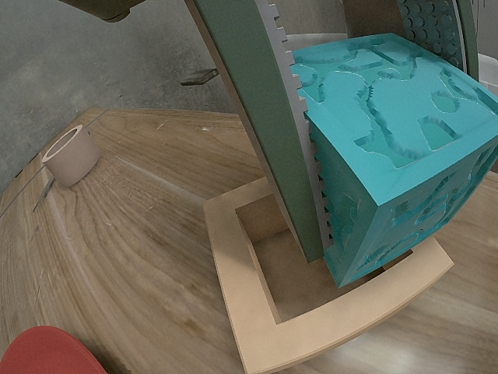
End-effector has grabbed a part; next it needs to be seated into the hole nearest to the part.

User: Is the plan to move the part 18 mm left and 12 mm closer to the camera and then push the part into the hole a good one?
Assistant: Not yet. Tilt the part's back end 4° left and 7° farther from the camera, pivoting on its lower end. Turn it 2° counterclockwise, as seen from its back end. Then make that move, and push it straight in.
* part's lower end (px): (366, 198)
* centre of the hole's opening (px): (317, 230)
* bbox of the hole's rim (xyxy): [234, 164, 413, 325]
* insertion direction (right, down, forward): [0.26, 0.68, 0.69]
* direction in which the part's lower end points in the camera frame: [0.24, 0.58, 0.78]
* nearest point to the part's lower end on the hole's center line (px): (316, 222)
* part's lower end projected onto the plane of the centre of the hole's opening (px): (364, 207)
